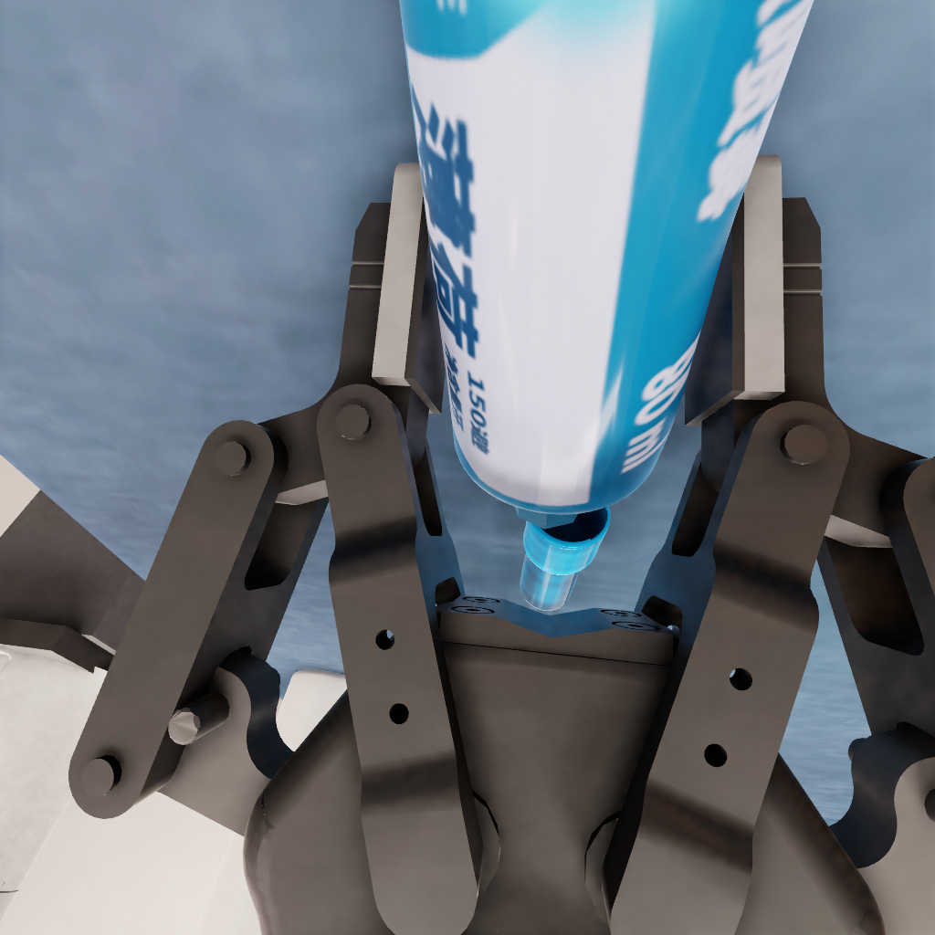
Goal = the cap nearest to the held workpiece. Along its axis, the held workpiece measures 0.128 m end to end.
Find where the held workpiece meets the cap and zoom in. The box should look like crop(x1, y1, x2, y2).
crop(340, 310, 700, 670)
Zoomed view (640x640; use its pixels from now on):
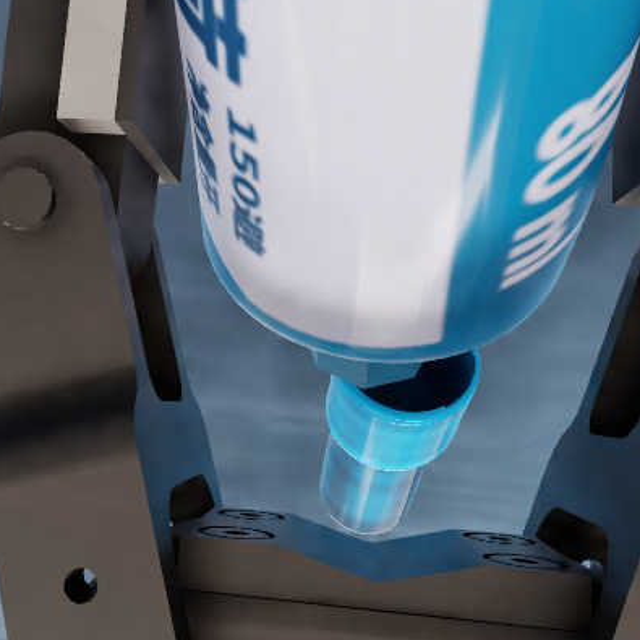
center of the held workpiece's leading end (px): (368,334)
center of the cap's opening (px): (407,355)
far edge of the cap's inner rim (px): (419,306)
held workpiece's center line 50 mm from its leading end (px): (396,41)
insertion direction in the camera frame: [-0.02, 0.64, 0.77]
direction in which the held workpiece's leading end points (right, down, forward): [0.06, 0.64, 0.76]
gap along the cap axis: 10 mm
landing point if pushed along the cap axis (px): (359,373)
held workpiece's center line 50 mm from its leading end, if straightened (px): (436,43)

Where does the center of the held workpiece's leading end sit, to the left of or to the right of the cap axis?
left

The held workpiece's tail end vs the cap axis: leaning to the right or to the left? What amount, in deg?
left, 5 deg

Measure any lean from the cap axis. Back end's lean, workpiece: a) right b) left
b

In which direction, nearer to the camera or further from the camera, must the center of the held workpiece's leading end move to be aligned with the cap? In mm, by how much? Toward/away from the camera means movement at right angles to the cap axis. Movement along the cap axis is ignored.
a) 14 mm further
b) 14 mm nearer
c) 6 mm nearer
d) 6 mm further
d

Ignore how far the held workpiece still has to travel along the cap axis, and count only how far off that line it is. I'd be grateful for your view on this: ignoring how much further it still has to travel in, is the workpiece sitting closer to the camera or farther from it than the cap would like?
closer
